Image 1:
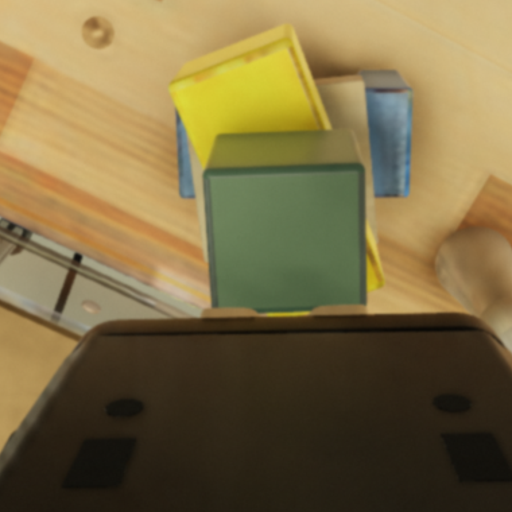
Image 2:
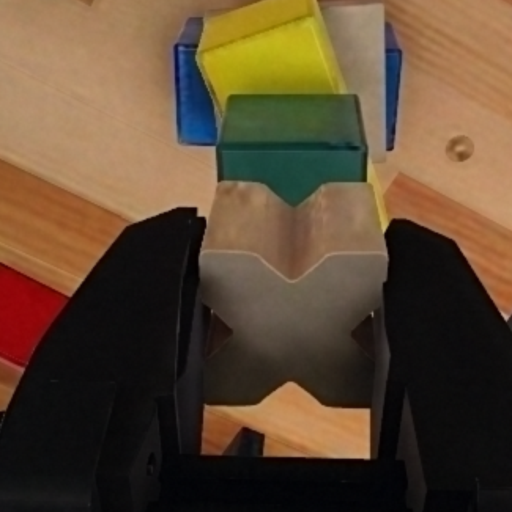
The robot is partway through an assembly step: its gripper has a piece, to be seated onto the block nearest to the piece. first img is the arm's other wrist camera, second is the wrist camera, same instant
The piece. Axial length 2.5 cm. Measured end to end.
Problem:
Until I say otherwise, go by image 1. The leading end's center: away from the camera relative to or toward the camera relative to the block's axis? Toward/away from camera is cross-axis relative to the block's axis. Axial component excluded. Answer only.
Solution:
Away
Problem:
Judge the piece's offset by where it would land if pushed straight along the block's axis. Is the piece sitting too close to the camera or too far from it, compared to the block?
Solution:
Too far
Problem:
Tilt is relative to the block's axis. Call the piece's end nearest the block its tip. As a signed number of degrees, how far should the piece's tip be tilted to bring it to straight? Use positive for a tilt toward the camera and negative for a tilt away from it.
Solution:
-4°
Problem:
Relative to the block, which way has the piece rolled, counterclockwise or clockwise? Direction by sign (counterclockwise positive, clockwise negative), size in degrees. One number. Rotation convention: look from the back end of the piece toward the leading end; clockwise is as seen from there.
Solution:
-1
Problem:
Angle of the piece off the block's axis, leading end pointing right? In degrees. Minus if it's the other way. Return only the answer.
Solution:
0
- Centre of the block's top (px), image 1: [286, 243]
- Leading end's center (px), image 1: [285, 376]
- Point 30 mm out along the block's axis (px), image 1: [286, 313]
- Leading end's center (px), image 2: [293, 251]
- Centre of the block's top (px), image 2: [292, 212]
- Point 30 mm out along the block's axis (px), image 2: [290, 295]
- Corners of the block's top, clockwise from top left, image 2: [214, 145], [369, 145], [363, 273], [221, 273]
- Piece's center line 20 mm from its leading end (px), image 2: [291, 315]
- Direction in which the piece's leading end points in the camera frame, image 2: [0.02, -0.41, 0.91]
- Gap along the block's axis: 31.8 mm
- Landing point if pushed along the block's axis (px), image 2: [293, 168]
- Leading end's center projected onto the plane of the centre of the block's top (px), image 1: [286, 291]
